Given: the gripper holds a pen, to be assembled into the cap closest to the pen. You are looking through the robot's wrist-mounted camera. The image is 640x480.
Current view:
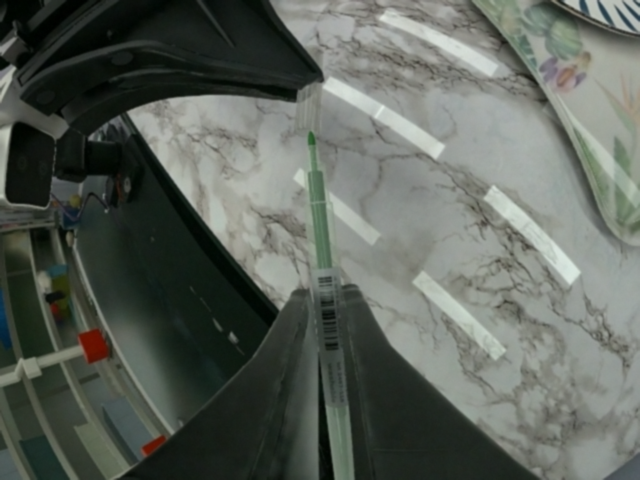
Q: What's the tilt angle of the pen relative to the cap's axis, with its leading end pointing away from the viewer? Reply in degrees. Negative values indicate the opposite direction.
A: 5
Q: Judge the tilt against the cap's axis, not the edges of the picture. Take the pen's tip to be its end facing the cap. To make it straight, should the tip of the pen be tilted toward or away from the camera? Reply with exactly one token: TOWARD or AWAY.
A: TOWARD
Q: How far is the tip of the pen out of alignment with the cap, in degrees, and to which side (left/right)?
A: 9 degrees, left
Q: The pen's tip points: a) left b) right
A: a
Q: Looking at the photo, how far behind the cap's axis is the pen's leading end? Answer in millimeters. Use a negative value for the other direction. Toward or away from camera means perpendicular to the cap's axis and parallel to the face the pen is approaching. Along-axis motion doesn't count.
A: -9
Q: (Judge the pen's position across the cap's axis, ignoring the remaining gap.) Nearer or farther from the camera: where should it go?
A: farther
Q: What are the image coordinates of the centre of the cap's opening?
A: (306, 132)
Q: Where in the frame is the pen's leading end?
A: (310, 130)
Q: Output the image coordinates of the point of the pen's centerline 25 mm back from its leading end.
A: (317, 198)
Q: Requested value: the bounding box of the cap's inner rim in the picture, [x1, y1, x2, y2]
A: [295, 129, 317, 136]
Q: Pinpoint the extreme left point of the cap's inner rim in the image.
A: (295, 132)
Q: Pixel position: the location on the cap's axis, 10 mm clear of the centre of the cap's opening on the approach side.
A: (305, 157)
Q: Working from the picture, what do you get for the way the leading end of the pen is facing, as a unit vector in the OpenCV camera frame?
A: [-0.10, -0.99, 0.05]
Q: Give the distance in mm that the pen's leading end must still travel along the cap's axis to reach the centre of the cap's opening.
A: 2 mm
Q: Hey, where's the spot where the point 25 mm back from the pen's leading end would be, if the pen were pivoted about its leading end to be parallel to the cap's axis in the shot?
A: (306, 199)
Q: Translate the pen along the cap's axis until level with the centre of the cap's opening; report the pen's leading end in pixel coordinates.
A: (310, 124)
